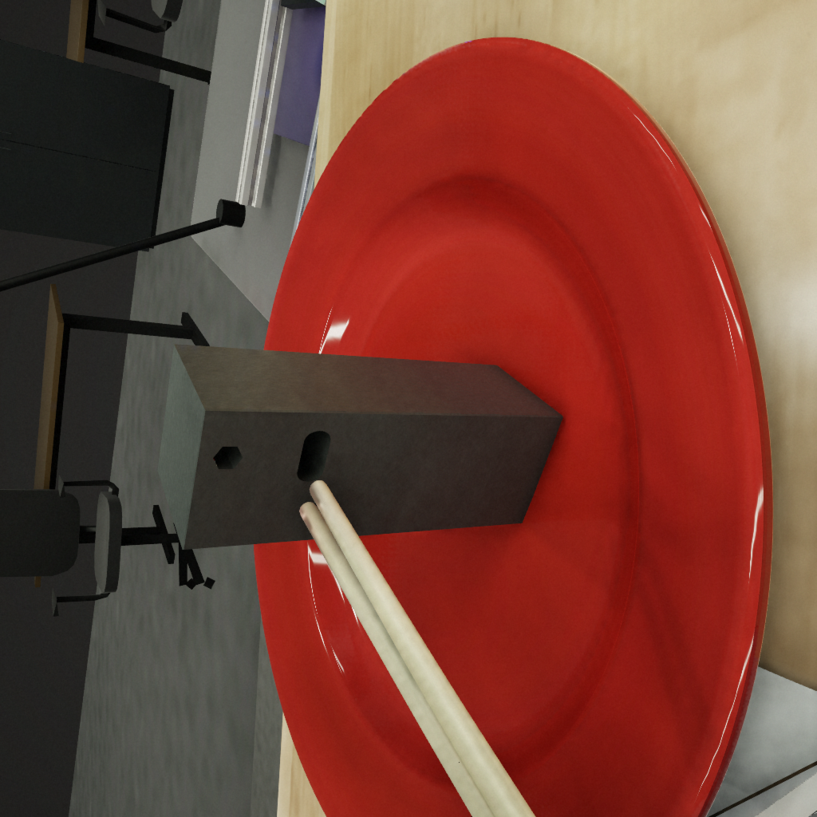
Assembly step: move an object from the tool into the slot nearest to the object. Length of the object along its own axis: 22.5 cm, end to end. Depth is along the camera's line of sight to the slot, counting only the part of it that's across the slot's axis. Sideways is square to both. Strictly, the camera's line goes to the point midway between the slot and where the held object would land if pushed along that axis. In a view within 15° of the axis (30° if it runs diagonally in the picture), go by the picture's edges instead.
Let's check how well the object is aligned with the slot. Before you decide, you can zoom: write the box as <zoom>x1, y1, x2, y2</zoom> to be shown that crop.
<zoom>180, 390, 430, 640</zoom>
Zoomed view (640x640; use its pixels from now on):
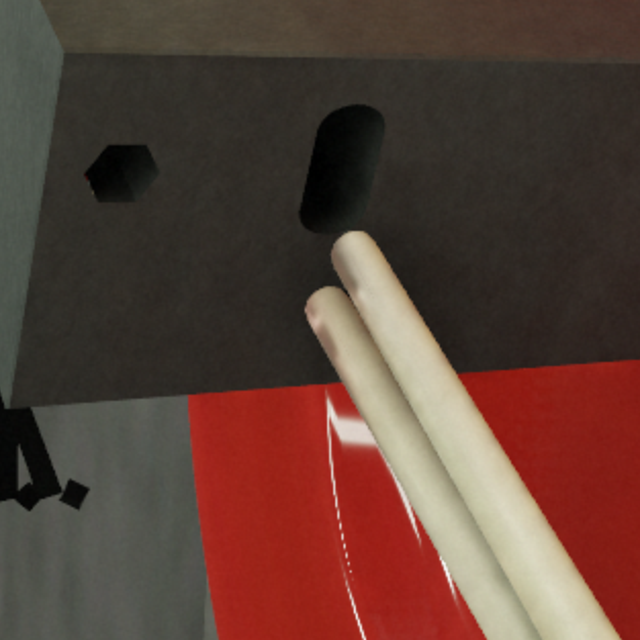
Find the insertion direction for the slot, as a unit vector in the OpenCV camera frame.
[-0.44, -0.46, 0.77]
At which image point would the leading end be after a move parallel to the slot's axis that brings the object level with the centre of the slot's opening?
[290, 196]
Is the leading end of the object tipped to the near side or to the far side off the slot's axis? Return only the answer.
Near side
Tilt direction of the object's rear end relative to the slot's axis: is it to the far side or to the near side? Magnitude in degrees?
Far side, 20°
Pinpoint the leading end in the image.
[333, 268]
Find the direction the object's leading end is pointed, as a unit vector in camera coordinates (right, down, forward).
[-0.52, -0.68, 0.51]
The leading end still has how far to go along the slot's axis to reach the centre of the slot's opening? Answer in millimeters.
11.2 mm
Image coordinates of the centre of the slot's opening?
[342, 170]
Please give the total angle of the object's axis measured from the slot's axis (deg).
20°
